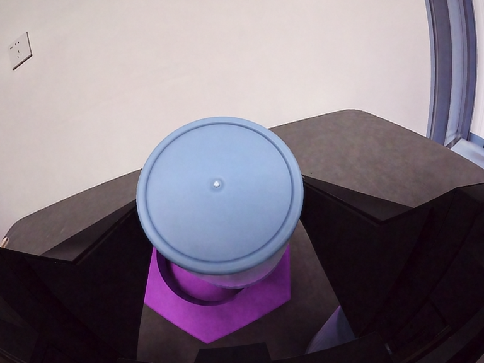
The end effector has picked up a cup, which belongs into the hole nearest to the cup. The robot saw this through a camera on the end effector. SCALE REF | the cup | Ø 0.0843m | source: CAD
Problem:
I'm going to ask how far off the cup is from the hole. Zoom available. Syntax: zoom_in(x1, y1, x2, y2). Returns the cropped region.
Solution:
zoom_in(120, 113, 370, 363)
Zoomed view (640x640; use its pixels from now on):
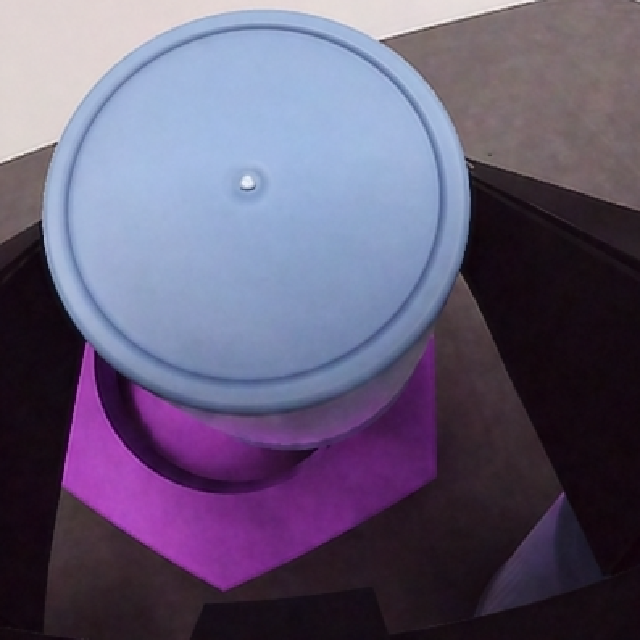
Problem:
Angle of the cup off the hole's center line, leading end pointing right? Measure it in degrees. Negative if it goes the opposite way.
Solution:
1.1
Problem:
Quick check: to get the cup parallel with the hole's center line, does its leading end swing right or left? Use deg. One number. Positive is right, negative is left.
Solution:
-1.1
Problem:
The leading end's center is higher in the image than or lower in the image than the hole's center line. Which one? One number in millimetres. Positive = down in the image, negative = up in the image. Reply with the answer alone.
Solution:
-15.1
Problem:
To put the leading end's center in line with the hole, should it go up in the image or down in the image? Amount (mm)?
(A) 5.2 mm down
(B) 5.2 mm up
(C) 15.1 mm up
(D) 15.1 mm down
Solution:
D
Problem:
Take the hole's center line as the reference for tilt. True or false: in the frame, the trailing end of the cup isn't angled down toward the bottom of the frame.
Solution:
True
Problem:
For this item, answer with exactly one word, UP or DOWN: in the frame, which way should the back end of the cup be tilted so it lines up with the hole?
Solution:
DOWN
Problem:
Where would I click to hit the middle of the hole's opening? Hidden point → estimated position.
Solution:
x=221, y=361
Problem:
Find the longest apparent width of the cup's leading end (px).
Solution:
267
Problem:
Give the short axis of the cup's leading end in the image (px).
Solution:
260
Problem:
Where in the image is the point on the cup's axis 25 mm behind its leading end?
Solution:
x=284, y=300
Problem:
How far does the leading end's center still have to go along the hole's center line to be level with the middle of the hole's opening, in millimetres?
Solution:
Hard to tell from nearly end-on: probably 1 to 20 mm. A look from the side would help.
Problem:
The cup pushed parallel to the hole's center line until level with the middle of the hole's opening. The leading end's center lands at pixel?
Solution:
x=290, y=317
